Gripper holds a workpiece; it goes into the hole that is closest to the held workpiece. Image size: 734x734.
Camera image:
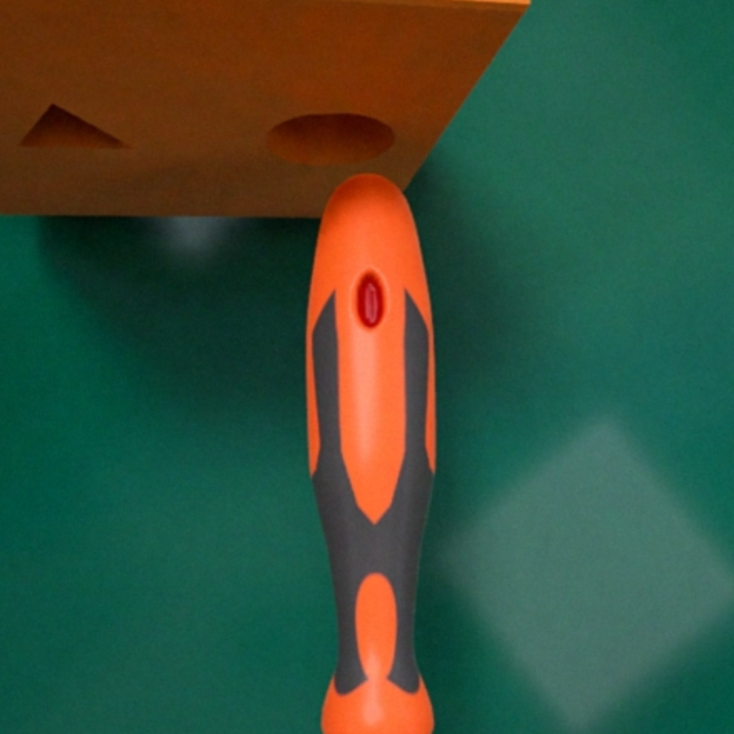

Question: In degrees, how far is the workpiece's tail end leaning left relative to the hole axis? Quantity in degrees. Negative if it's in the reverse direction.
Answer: 1

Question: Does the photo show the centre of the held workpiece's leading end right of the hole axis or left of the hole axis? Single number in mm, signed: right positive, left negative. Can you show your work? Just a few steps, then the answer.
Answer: Leading end at (366, 179), hole at (330, 141)
Gap along the axis ≈ 9.7 mm
Pushed straight in, it lands at (364, 133)
Its miss has a component of 34.6 px right
Scale that way ≈ 4.83 px/mm
Offset = 34.6 / 4.83 = 7.2 mm
Answer: 7.2

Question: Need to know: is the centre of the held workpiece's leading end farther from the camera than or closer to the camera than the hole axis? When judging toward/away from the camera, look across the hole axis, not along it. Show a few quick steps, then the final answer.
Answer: Leading end at (366, 179), hole at (330, 141)
Gap along the axis ≈ 9.7 mm
Pushed straight in, it lands at (364, 133)
Its miss has a component of 7.0 px closer to the camera
Scale that way ≈ 1.96 px/mm
Offset = 7.0 / 1.96 = 3.6 mm
Answer: Closer

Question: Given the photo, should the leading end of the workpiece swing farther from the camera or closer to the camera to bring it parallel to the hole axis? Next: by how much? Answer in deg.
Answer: 11 deg closer
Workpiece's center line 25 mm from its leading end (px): (369, 294)
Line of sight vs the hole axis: 68 deg
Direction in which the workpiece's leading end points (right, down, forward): [-0.02, -0.97, 0.23]
